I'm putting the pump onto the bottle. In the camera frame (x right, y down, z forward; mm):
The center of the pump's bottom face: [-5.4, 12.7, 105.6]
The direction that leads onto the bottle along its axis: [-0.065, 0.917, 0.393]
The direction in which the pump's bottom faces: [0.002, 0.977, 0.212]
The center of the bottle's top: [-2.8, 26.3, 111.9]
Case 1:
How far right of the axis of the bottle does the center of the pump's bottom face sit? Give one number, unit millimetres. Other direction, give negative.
-3.6

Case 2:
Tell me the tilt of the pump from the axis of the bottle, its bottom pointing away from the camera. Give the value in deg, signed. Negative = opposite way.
-11

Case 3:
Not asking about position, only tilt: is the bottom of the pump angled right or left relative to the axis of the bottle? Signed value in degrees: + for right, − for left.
4
